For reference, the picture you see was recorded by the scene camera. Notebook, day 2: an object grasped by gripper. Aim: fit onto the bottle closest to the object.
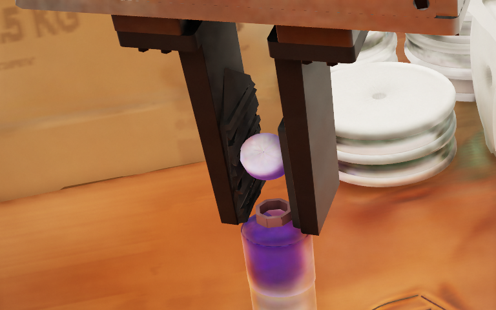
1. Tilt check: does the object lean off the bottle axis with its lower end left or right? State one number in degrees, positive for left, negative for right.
-11
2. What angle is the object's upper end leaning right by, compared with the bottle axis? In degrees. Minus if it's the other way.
-11
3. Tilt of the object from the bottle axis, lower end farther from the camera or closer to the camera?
farther
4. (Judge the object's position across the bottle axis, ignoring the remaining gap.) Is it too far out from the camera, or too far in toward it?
Too far out from the camera, 3.5 mm.
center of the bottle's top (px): (273, 208)
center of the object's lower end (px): (268, 161)
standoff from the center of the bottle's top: 17.5 mm
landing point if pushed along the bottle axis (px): (273, 202)
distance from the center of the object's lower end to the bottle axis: 3.5 mm
